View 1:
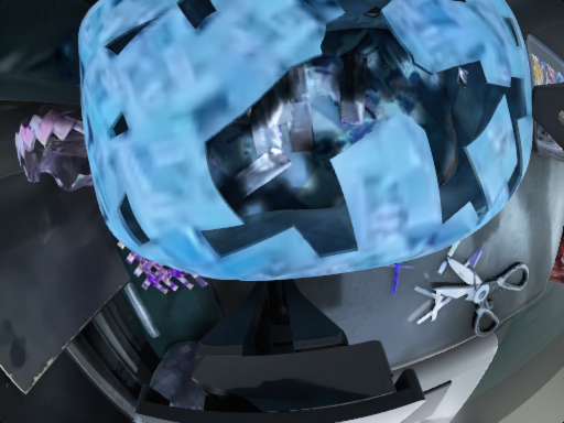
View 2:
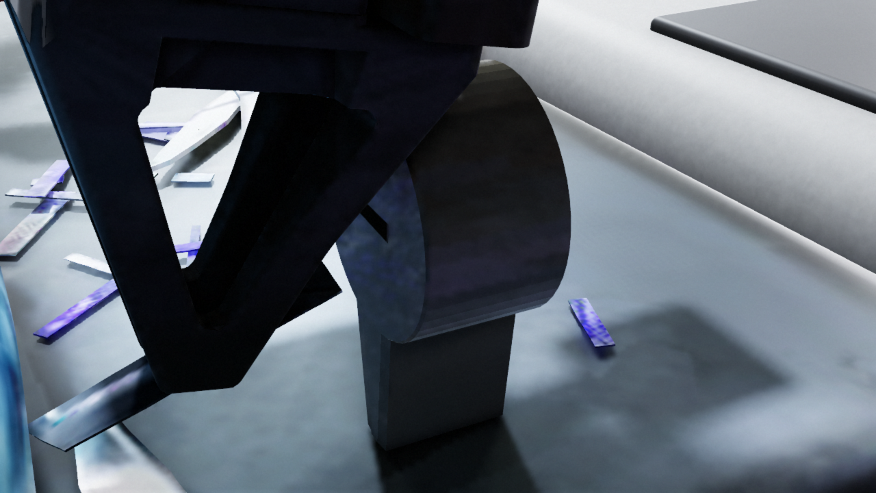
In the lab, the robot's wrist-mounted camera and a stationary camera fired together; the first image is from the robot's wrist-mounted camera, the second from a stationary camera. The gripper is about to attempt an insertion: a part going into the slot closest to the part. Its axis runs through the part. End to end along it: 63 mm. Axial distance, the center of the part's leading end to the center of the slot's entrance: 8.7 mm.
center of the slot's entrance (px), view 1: (284, 344)
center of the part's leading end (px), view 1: (282, 325)
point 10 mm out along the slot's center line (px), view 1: (283, 334)
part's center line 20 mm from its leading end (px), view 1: (278, 297)
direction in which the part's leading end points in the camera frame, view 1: [0.11, 0.99, -0.07]
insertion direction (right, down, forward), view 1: [0.12, 0.95, 0.28]
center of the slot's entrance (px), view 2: (369, 214)
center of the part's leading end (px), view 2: (330, 272)
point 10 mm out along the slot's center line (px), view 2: (319, 224)
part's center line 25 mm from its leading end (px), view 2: (214, 339)
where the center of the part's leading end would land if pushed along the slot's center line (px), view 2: (372, 262)
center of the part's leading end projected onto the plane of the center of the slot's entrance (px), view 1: (283, 333)

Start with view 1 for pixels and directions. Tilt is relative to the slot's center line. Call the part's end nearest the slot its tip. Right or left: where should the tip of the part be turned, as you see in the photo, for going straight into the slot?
right

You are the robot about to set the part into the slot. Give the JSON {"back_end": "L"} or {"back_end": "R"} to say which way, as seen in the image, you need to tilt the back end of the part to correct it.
{"back_end": "L"}

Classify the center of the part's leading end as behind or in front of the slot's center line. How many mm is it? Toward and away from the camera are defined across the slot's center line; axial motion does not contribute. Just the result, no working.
behind, 10 mm

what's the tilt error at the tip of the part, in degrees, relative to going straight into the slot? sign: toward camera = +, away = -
+20°

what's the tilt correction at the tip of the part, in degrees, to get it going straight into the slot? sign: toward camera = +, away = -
-20°

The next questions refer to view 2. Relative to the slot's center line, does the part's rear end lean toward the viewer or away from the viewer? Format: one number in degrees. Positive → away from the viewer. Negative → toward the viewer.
11

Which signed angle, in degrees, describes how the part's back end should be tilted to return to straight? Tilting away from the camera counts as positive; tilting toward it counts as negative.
-11°

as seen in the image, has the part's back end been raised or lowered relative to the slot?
it's been lowered.

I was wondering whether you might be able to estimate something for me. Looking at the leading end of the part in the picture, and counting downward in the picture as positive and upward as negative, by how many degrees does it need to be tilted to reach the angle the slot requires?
+17°
